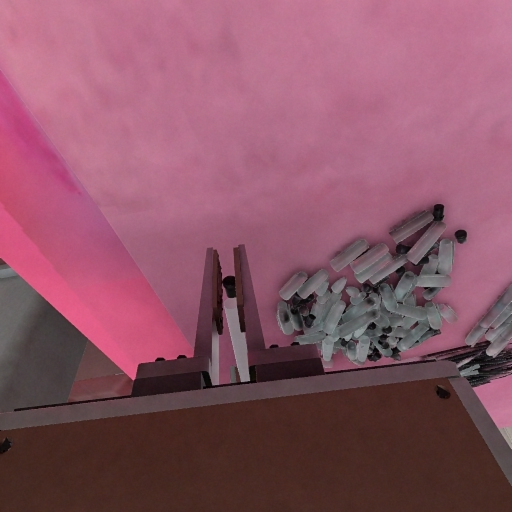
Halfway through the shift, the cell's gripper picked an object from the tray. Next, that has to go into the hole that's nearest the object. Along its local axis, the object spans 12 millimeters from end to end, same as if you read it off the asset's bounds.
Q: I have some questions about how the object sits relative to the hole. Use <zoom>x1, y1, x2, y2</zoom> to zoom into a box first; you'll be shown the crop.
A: <zoom>180, 260, 280, 360</zoom>
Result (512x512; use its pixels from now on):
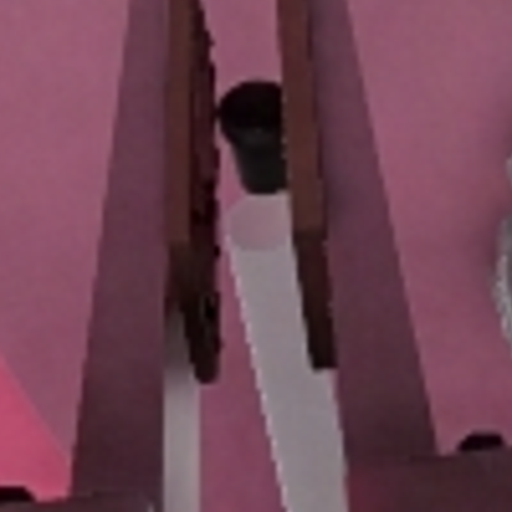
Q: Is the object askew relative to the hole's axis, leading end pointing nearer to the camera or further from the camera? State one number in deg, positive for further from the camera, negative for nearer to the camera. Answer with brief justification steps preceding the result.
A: If it were straight, the object would be seen about 43° from end-on
It's seen about 43° from end-on
Its tail end leans 43 - 43 = 0°
Answer: 0
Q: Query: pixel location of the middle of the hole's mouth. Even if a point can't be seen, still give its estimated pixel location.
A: (262, 220)
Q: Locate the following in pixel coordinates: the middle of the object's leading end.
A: (267, 173)
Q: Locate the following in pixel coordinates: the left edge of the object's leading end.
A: (237, 179)
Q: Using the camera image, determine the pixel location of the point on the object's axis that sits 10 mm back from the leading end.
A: (256, 113)
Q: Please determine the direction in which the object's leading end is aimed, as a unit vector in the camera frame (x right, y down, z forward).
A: [0.07, 0.75, 0.66]
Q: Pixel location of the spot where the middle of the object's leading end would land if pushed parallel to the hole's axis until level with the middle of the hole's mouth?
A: (278, 234)
